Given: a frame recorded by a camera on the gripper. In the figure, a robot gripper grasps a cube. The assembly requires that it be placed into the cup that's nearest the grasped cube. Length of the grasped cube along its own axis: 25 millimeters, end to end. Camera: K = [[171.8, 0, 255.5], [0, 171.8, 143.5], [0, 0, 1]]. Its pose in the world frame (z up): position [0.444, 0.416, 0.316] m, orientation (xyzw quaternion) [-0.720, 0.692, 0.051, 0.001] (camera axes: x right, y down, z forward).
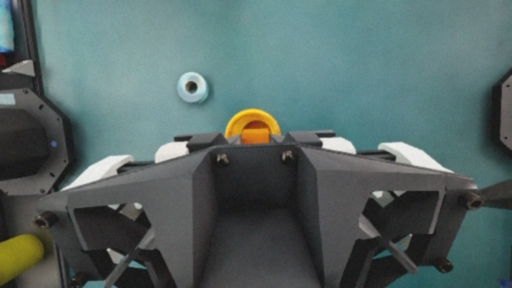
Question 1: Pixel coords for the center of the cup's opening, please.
(252, 137)
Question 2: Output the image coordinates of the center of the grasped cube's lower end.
(256, 140)
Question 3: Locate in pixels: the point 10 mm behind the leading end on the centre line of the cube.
(255, 142)
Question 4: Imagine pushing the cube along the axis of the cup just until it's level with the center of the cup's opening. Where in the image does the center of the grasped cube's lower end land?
(256, 140)
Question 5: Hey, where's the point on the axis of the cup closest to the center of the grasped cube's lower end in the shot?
(252, 138)
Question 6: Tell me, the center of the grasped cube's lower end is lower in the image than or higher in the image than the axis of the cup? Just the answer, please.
Lower
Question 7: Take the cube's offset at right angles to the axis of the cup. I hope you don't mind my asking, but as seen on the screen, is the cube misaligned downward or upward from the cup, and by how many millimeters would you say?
Downward, 2.8 mm
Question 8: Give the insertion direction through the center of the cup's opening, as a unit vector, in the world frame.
[0.00, 0.00, -1.00]
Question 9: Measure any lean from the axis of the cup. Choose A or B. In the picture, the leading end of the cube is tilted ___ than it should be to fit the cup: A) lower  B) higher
B
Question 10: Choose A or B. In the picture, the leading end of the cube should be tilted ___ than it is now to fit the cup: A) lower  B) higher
A
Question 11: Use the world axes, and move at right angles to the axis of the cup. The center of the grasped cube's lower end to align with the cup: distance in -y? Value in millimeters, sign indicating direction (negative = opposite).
-4.3
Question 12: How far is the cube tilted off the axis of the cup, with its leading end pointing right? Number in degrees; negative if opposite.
-3
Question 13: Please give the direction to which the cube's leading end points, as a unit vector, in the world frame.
[0.14, 0.07, -0.99]
